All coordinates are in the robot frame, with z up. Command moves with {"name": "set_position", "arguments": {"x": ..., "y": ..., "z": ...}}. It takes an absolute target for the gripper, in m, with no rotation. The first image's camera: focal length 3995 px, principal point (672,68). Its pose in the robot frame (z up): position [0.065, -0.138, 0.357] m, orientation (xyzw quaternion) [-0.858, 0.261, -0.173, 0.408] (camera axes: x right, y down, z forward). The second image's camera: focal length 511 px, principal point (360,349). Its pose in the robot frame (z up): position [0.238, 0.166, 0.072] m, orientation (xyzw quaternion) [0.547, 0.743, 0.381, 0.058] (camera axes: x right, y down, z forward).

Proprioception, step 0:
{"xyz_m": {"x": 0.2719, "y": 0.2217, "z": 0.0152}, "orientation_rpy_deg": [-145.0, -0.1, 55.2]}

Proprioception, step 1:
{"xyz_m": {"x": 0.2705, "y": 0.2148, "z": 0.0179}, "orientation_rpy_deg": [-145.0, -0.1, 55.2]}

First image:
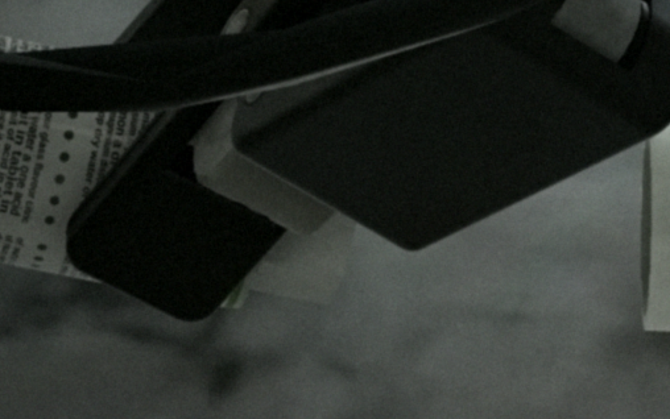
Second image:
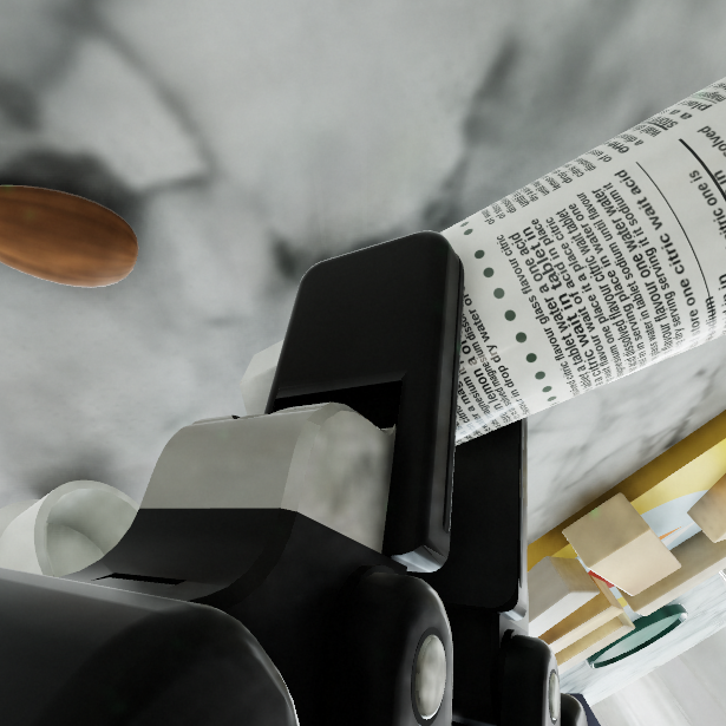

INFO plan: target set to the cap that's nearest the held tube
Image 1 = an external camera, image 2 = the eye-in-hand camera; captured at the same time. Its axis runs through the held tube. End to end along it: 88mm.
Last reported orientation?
[-145.0, -0.1, 55.2]
